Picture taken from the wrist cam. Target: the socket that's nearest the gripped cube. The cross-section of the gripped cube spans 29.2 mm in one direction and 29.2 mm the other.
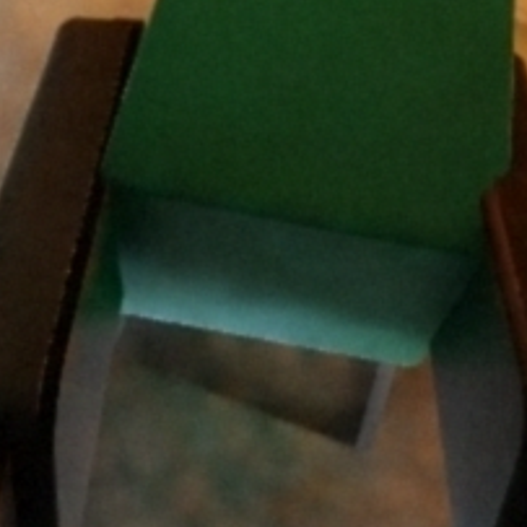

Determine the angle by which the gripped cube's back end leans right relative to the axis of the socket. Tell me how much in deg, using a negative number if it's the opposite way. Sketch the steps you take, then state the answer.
Leading end at [291, 192]
20 mm back along its center line: [319, 99]
If it were straight, that would be at [315, 101]
The difference has a component of 2.4 px right
At about 11.67 px/mm, that's 2.4 / 11.67 = 0.2 mm
Its back end leans asin(0.2 / 20) = 1° that way, so its leading end points left
So: +1
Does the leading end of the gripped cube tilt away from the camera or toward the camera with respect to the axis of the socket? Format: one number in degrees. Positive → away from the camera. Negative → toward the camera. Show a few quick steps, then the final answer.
If it were straight, the gripped cube would be seen about 23° from end-on
It's seen about 24° from end-on
Its back end leans 24 - 23 = 1° away from the camera, so its leading end points toward the camera
So: -1
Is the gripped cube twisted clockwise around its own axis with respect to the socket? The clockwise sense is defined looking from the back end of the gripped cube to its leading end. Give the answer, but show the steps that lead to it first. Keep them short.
Across its leading end, its midline runs from [149, 164] to [431, 219]
Matched to the socket, that would run from [158, 141] to [427, 243]
So it's rolled about 10° counterclockwise
So: No
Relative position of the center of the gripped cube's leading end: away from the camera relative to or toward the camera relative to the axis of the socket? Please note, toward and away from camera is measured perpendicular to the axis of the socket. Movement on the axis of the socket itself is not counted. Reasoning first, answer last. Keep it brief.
Leading end at [291, 192], socket at [281, 257]
Gap along the axis ≈ 12.3 mm
Pushed straight in, it lands at [280, 235]
Its miss has a component of 20.9 px away from the camera
Scale that way ≈ 8.98 px/mm
Offset = 20.9 / 8.98 = 2.3 mm
So: Away
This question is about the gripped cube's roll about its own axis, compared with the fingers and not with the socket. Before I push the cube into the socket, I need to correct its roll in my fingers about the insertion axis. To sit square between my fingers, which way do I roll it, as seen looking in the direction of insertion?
Counterclockwise
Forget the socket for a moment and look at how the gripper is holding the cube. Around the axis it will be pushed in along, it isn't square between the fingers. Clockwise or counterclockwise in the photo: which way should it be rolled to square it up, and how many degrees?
counterclockwise, 7 degrees
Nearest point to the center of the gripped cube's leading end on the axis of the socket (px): [293, 215]
